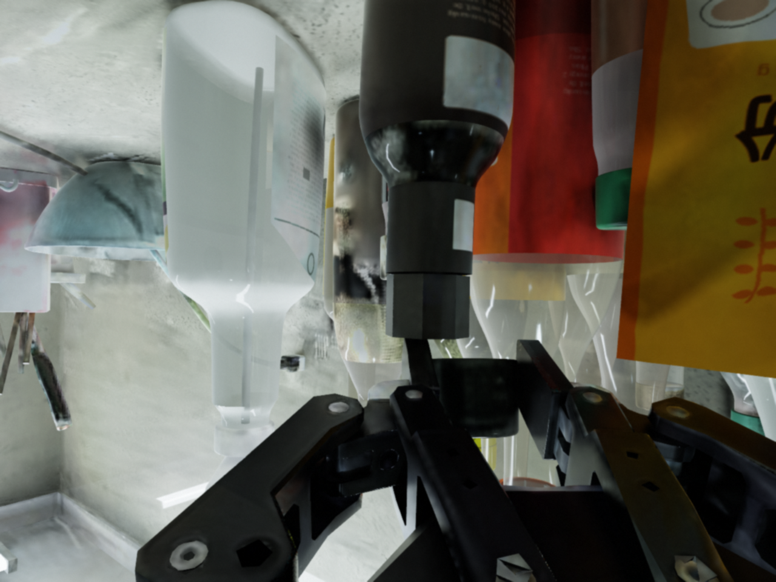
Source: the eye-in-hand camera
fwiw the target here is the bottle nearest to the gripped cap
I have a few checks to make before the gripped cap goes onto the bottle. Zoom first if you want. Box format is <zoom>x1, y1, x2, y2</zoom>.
<zoom>330, 180, 640, 490</zoom>
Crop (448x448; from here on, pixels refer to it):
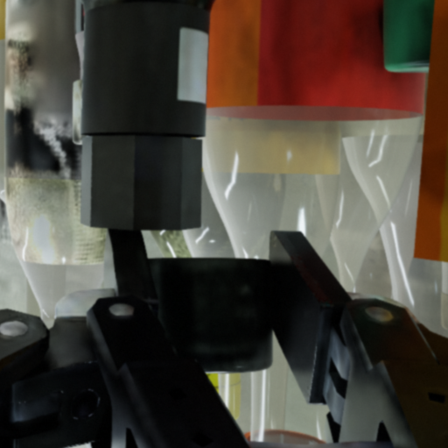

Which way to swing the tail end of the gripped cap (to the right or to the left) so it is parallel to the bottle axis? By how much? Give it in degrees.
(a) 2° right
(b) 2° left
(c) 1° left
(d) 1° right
b

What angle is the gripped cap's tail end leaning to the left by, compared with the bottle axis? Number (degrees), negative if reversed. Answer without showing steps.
-2

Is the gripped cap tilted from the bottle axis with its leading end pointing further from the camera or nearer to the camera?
Further

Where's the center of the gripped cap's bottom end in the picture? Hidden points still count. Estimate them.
(198, 259)

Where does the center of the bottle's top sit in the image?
(139, 225)

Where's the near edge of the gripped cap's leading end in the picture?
(201, 257)

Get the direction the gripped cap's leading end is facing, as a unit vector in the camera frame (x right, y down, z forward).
[0.00, -0.99, 0.17]

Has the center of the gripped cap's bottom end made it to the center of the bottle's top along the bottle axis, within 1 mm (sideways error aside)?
No

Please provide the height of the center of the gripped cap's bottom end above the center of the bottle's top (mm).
7.8 mm

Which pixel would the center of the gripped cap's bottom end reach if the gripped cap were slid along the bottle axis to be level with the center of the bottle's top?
(199, 226)
